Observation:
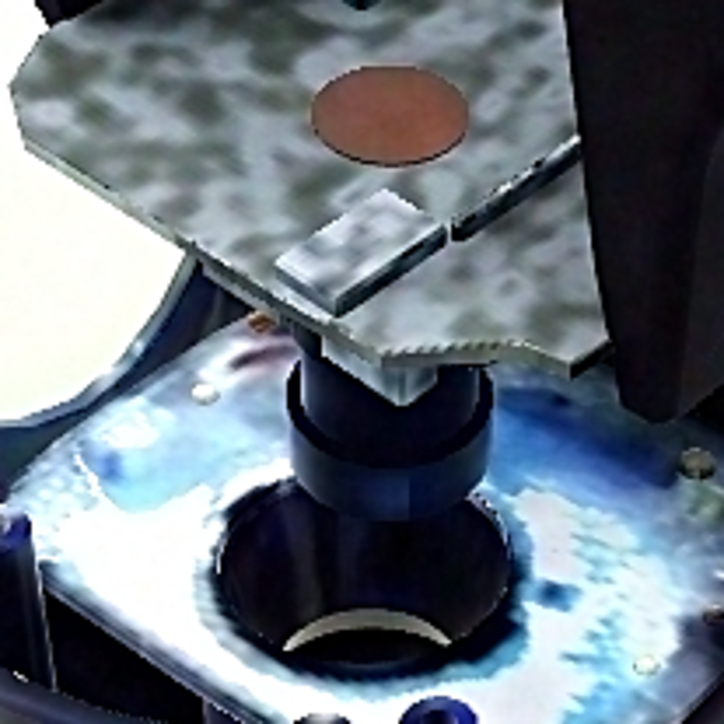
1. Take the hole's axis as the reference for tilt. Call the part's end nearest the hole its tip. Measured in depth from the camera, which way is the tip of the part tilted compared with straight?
Away from the camera

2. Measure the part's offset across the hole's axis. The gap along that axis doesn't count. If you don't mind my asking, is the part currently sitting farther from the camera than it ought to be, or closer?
farther

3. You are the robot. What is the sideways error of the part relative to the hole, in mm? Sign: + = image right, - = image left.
+2.2 mm

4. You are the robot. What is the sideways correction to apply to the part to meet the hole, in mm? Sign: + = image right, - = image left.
-2.2 mm
